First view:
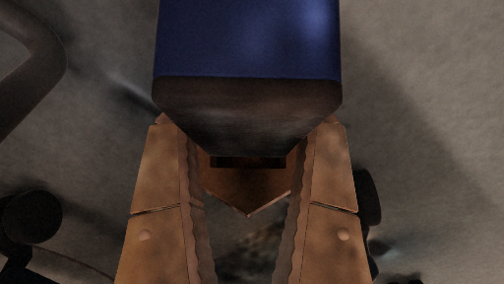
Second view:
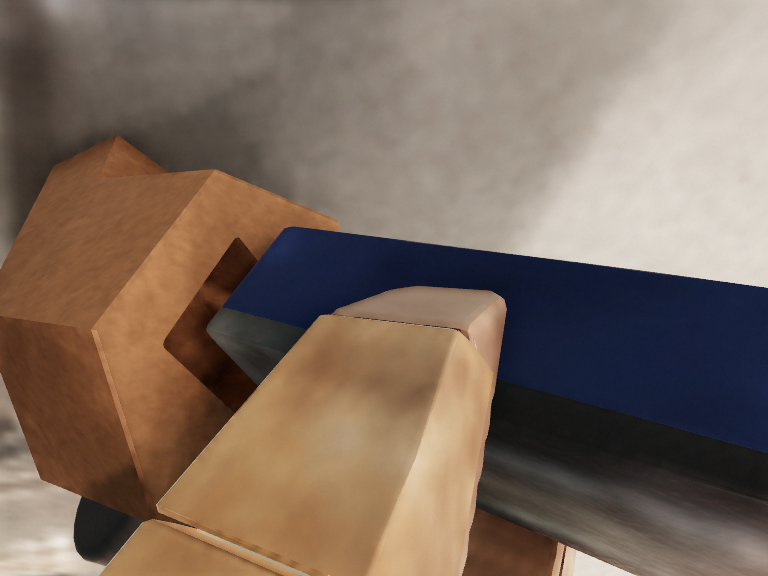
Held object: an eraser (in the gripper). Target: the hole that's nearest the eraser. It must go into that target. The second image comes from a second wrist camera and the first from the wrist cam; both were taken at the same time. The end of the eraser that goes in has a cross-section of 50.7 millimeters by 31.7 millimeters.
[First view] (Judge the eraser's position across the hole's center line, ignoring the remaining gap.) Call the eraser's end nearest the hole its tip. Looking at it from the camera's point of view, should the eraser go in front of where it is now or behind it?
front
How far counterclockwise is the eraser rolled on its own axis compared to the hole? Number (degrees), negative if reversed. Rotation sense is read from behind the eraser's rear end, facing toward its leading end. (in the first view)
0
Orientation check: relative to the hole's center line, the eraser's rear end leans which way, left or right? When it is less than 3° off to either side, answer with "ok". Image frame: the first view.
ok
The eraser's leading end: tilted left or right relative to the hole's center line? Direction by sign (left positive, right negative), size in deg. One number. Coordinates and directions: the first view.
0
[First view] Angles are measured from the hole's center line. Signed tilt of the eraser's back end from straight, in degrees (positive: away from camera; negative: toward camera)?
-7°
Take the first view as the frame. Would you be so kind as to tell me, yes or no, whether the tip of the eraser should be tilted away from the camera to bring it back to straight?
No
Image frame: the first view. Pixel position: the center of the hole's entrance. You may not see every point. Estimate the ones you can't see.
(248, 144)
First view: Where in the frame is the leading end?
(247, 133)
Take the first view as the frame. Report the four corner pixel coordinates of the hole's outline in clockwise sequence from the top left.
(211, 122), (285, 123), (286, 168), (209, 167)
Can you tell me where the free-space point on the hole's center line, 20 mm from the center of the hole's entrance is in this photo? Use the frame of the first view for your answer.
(248, 135)
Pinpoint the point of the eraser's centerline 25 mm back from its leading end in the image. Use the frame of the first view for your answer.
(247, 125)
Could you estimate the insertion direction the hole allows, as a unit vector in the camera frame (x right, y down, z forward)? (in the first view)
[-0.01, 0.29, 0.96]
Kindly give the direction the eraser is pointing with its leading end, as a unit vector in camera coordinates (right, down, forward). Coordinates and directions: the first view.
[-0.02, 0.17, 0.99]
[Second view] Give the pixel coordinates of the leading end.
(293, 336)
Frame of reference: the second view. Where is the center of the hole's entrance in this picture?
(260, 351)
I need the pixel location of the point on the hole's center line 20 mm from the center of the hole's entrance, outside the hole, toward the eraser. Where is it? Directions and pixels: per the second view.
(320, 360)
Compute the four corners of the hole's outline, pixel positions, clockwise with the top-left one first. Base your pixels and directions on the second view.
(237, 235), (334, 356), (282, 456), (160, 344)
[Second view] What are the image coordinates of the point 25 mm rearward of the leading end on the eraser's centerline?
(367, 358)
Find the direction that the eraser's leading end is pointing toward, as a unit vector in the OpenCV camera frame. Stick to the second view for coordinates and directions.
[-0.77, -0.15, 0.62]
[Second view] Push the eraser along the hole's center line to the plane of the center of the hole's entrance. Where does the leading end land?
(269, 334)
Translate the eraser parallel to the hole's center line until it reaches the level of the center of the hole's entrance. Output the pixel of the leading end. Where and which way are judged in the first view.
(247, 137)
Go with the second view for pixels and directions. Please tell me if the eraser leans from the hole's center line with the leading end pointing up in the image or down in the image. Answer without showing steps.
Up
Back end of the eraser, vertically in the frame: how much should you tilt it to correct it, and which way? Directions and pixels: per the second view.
7°, up
